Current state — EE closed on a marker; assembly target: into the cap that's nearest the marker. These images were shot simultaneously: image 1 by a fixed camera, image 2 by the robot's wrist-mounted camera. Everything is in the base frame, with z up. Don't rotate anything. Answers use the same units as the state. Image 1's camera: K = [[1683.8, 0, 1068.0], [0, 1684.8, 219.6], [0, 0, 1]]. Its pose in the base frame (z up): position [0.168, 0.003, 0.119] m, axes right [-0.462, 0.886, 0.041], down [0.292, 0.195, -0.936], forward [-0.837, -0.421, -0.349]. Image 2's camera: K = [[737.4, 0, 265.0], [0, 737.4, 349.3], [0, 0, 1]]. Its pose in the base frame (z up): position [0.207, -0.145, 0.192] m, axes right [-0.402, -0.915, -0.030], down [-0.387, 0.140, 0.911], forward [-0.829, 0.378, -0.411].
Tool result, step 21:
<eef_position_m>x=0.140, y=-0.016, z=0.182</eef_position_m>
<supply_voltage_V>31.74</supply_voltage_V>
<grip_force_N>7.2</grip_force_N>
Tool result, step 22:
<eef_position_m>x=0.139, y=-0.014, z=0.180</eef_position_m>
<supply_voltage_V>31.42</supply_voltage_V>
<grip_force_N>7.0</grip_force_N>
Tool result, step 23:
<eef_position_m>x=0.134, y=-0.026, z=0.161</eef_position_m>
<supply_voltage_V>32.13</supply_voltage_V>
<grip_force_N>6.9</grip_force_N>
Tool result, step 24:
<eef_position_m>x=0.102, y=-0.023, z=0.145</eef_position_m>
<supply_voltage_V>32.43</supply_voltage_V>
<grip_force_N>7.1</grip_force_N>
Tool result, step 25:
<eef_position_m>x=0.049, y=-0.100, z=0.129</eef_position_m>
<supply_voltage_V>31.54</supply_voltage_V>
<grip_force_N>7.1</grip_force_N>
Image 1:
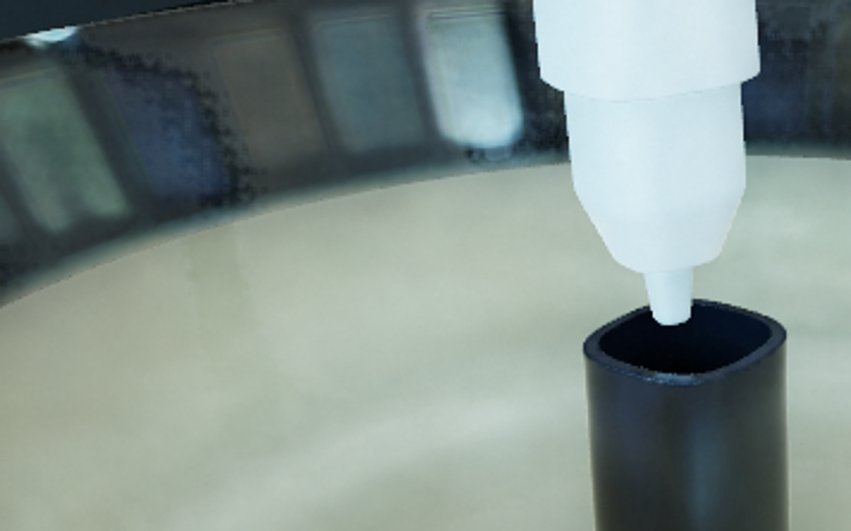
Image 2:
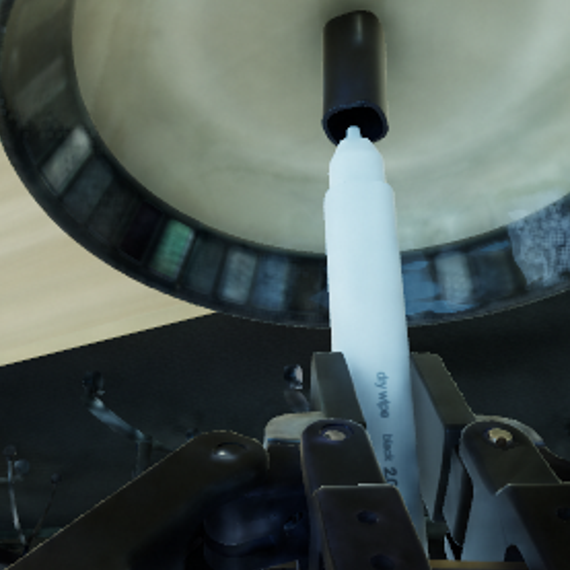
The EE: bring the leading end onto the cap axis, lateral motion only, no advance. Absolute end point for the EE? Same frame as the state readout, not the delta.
x=0.047, y=-0.100, z=0.129

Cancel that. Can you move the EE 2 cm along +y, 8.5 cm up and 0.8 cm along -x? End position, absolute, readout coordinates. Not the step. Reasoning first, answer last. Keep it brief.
Now at x=0.049, y=-0.100, z=0.129
Move by x=-0.008, y=0.020, z=0.085
x: 0.049 - 0.008 = 0.041
y: -0.100 + 0.020 = -0.080
z: 0.129 + 0.085 = 0.214
Final answer: x=0.041, y=-0.080, z=0.214

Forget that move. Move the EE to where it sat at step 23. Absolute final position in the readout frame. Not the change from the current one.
x=0.134, y=-0.026, z=0.161
